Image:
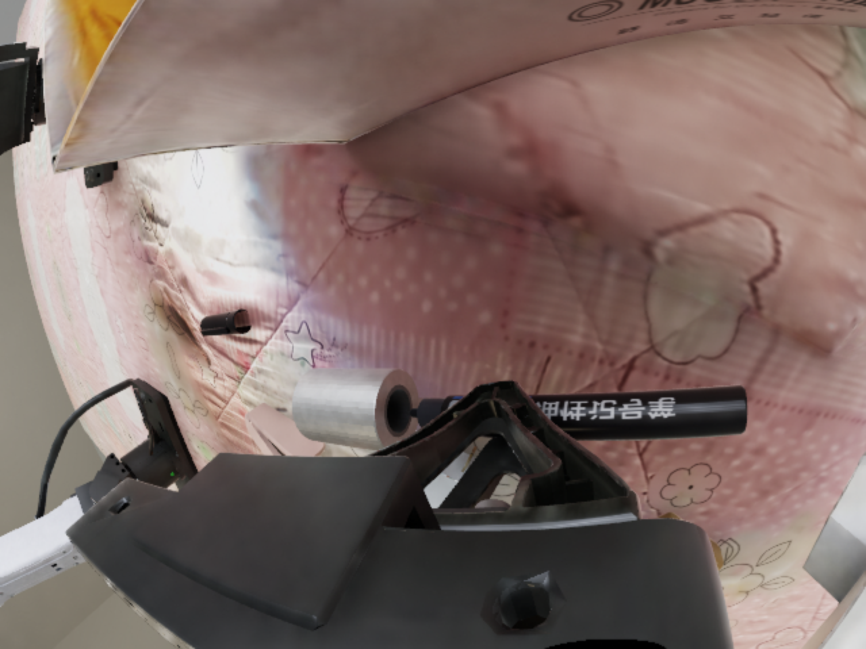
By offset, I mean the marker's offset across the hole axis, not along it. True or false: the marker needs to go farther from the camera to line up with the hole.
False

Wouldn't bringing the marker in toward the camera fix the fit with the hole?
Yes

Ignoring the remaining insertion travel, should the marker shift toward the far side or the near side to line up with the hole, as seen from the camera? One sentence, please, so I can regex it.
It should shift toward the near side.

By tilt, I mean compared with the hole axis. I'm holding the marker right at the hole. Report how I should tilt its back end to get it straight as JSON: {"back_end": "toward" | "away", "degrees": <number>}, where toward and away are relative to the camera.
{"back_end": "away", "degrees": 9.0}

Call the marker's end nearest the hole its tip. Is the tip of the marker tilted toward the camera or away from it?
away

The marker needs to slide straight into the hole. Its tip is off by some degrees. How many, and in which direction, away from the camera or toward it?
9.0 degrees, away from the camera.
